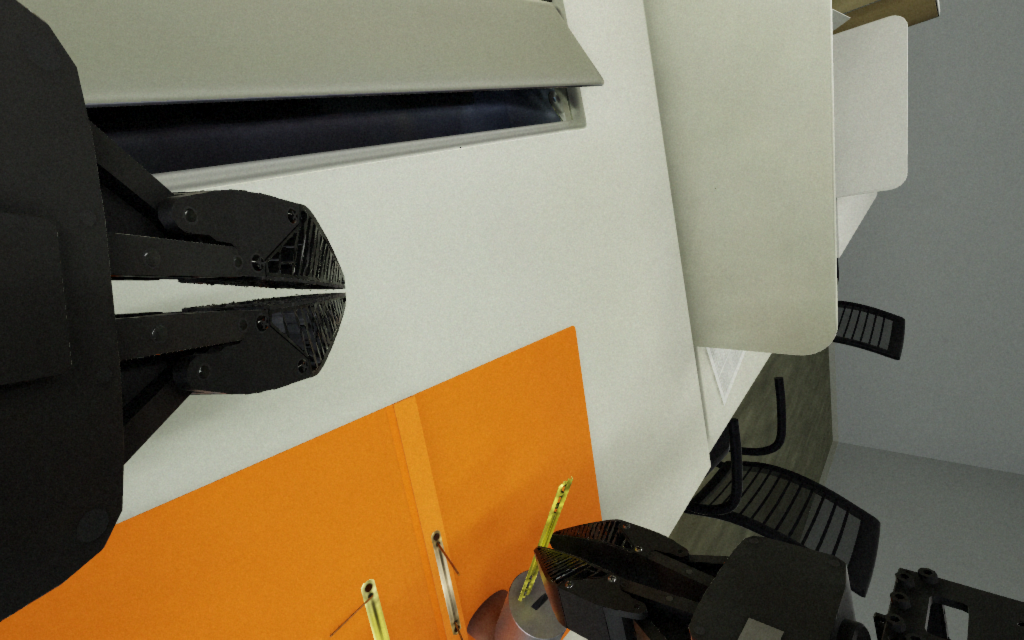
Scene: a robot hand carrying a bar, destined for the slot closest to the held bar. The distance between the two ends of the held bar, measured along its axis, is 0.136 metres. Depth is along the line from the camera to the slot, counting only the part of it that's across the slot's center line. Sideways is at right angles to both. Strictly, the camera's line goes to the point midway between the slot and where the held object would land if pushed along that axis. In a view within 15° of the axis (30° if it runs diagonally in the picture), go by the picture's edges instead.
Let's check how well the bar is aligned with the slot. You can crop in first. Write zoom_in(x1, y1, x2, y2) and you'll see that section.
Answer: zoom_in(480, 540, 580, 640)
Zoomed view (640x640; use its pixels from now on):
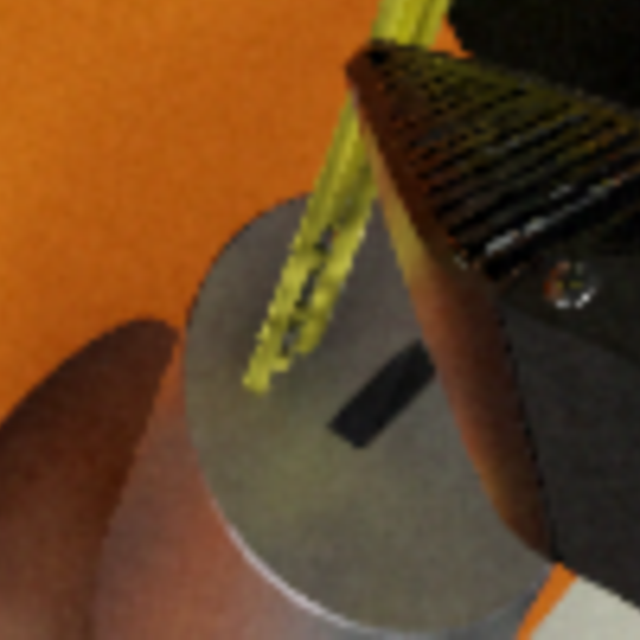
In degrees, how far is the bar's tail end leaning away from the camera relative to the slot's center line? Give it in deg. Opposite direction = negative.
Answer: 1
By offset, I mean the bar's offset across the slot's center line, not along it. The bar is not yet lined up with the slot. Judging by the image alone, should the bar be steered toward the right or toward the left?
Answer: Toward the right
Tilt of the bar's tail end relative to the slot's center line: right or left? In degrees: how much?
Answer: left, 1°
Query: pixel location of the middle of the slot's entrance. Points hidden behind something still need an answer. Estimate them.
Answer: (385, 395)
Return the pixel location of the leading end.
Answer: (284, 365)
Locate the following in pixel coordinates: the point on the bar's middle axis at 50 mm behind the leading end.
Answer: (371, 127)
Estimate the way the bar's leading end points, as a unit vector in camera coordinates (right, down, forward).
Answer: [-0.19, 0.85, 0.48]
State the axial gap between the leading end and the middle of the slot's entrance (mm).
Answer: 0.6 mm
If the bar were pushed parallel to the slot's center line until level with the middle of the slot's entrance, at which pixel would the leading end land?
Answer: (283, 367)
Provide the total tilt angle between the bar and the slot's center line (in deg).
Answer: 1°
